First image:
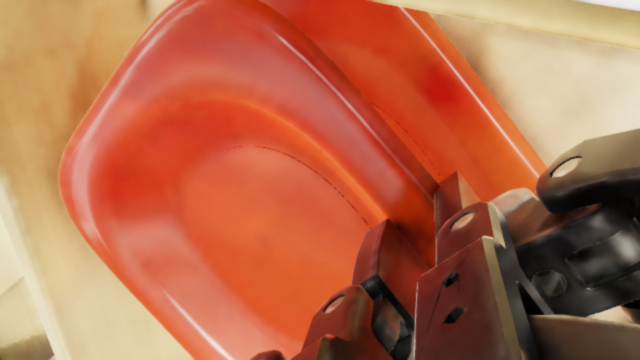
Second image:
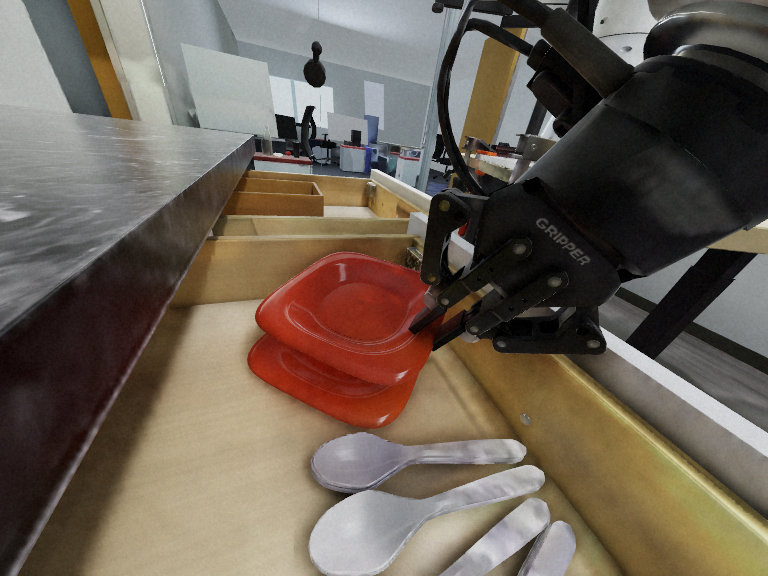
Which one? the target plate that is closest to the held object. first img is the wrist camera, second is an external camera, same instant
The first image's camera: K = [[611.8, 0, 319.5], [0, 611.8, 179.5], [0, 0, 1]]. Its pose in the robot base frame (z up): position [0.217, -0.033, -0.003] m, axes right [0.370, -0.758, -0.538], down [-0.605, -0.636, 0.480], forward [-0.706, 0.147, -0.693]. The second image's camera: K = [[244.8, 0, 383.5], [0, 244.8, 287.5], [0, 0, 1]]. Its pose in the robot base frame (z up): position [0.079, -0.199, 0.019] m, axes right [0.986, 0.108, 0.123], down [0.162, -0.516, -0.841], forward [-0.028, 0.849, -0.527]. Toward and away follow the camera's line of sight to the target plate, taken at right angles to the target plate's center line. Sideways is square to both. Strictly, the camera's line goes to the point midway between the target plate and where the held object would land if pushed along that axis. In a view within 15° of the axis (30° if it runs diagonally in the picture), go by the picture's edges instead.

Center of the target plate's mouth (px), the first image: [335, 209]
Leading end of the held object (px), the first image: [284, 251]
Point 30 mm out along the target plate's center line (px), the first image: [291, 253]
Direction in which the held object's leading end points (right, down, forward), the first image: [0.49, -0.54, 0.69]
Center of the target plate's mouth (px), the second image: [349, 336]
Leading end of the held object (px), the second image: [362, 308]
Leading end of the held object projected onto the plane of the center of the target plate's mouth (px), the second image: [359, 337]
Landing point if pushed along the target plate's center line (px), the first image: [345, 193]
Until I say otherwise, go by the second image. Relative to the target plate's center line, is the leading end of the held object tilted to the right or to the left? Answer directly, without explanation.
Right
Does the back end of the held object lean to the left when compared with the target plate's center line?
Yes
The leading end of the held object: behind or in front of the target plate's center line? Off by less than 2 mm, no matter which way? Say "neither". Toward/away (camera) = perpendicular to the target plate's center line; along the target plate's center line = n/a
neither
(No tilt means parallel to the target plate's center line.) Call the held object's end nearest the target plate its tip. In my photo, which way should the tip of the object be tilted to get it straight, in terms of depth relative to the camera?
Toward the camera
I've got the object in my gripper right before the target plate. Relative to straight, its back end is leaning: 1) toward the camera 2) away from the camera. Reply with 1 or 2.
1
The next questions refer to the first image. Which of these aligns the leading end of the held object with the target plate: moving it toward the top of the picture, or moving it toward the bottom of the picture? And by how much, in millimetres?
2.1 mm down
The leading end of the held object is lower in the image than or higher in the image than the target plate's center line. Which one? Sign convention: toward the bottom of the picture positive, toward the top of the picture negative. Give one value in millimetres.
-2.1
